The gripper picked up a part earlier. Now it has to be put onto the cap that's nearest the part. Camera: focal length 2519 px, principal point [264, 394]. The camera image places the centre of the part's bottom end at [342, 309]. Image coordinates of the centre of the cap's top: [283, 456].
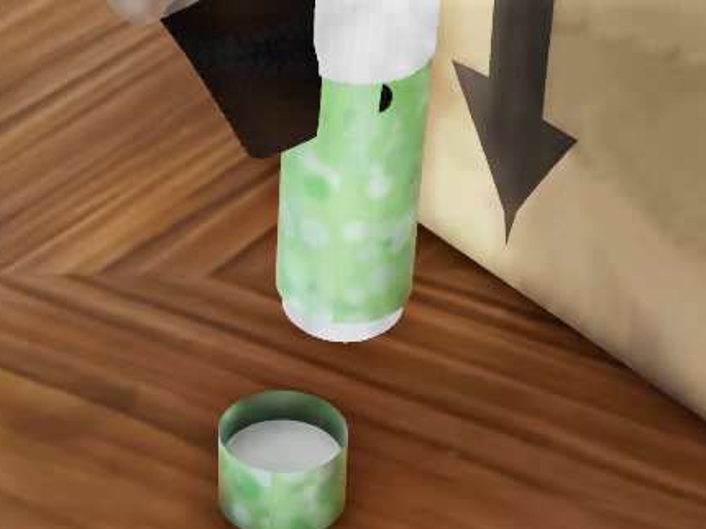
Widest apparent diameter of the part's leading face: 120 px
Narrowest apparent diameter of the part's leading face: 74 px
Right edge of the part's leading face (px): [402, 311]
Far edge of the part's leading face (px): [342, 272]
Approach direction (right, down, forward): [-0.01, 0.77, 0.64]
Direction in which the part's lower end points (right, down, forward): [-0.02, 0.76, 0.65]
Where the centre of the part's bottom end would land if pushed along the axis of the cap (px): [336, 456]
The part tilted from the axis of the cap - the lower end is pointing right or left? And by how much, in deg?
Left, 1°
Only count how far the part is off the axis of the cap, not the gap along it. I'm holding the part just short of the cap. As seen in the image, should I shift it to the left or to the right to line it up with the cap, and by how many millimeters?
To the left, 7.5 mm
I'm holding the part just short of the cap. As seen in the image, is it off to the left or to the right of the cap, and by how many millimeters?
To the right, 7.5 mm
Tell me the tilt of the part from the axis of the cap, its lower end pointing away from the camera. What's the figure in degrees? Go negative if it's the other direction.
1
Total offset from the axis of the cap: 7.5 mm
